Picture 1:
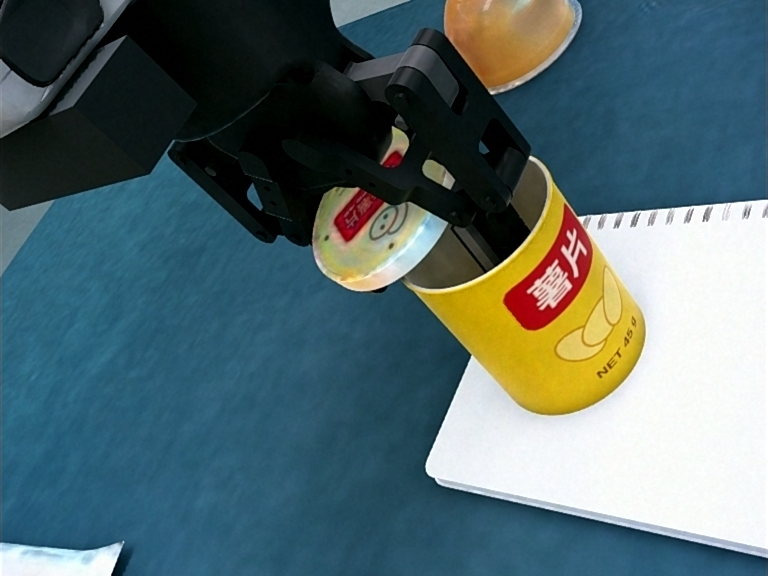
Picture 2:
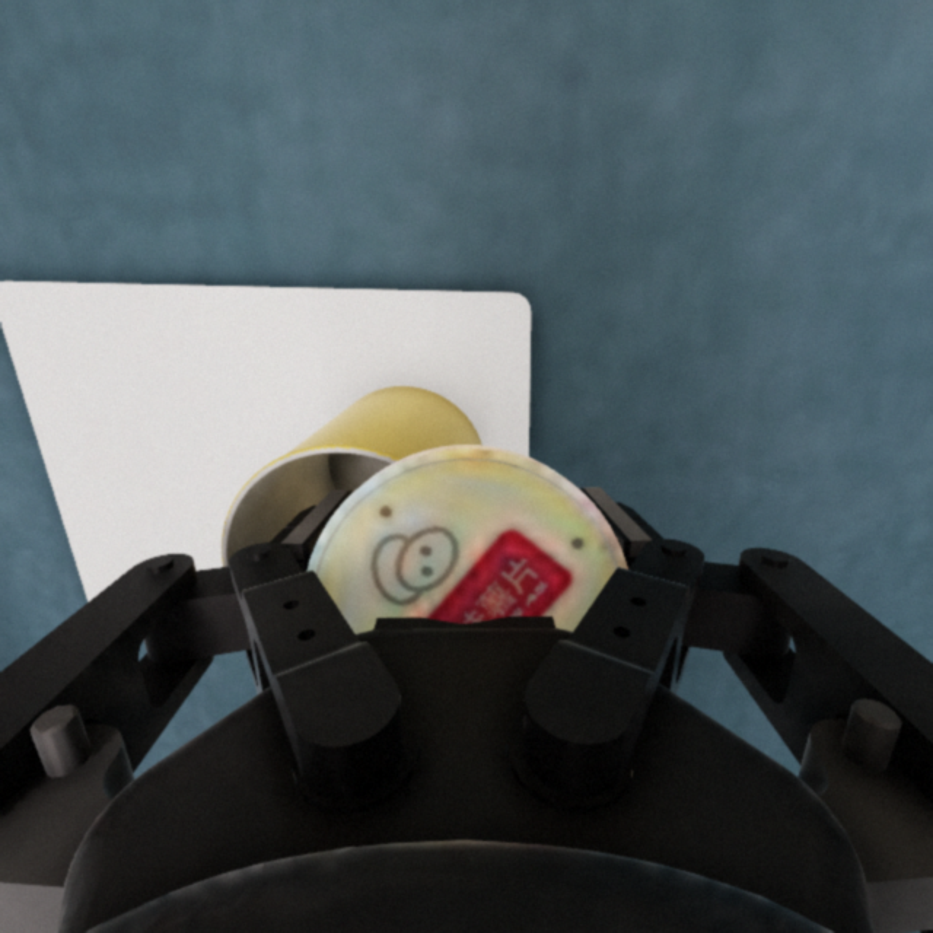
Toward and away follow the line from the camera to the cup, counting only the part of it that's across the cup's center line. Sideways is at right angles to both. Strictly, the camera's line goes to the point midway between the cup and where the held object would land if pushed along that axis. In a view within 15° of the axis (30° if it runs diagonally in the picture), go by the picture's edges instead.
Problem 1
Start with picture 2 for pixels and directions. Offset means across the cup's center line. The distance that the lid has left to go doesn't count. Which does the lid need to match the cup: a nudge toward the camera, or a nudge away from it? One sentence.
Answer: It needs a nudge away from the camera.
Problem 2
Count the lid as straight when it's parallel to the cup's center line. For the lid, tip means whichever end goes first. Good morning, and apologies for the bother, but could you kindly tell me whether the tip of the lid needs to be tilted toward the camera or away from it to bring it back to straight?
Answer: Toward
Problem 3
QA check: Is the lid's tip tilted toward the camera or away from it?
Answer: The tip is tilted 13° away from the camera.
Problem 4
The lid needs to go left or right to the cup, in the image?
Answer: Left
